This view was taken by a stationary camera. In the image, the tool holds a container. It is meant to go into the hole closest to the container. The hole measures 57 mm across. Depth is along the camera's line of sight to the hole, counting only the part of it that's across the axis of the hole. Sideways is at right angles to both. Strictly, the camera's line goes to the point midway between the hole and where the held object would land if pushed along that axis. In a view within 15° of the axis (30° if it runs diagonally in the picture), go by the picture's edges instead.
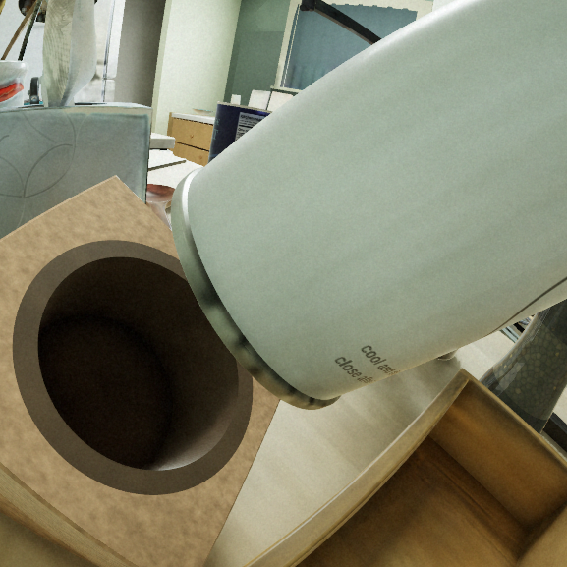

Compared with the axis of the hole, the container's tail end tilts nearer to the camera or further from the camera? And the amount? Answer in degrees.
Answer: 8 deg further
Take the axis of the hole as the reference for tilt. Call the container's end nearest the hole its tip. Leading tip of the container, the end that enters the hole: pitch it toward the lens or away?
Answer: Away
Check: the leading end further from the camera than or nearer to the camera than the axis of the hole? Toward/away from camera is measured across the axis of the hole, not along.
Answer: Further
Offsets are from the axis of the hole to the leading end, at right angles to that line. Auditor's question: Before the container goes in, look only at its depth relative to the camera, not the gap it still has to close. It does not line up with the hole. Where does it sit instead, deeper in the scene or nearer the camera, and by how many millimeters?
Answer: Deeper in the scene, 6.8 mm
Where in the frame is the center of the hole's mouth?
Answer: (151, 354)
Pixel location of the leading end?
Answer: (272, 281)
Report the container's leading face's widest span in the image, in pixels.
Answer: 268
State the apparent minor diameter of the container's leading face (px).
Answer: 116
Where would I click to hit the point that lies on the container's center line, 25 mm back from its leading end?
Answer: (386, 216)
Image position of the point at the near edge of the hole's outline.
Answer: (62, 418)
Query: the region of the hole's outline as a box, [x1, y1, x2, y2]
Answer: [37, 257, 238, 469]
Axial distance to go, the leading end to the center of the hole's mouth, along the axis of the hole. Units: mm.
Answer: 36.1 mm
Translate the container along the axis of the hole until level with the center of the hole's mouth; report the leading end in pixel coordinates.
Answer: (173, 348)
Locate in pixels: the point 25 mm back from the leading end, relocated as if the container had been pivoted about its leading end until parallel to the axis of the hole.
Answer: (380, 211)
